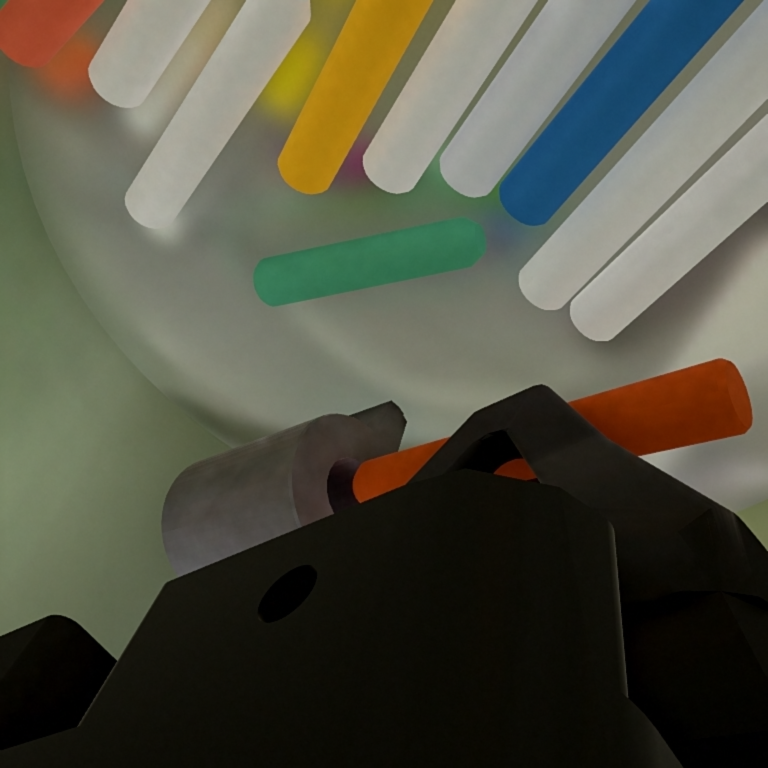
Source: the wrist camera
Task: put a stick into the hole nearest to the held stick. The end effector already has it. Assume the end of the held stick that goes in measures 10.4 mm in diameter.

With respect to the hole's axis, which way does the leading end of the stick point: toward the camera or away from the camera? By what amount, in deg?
away, 1 deg
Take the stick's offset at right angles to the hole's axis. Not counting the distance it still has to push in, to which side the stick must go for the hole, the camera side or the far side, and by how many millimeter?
To the camera side, 2.2 mm.
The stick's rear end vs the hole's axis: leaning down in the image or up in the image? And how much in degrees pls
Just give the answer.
down, 1 deg
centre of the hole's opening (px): (352, 493)
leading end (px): (364, 488)
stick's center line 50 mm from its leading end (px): (595, 430)
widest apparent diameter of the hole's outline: 73 px
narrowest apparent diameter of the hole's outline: 48 px
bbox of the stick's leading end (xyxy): [349, 466, 379, 510]
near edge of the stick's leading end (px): (349, 492)
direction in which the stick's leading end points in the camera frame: [-0.74, 0.27, 0.61]
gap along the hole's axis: 1.3 mm
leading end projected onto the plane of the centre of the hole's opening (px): (359, 489)
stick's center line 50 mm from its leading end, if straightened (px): (595, 425)
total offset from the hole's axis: 2.3 mm
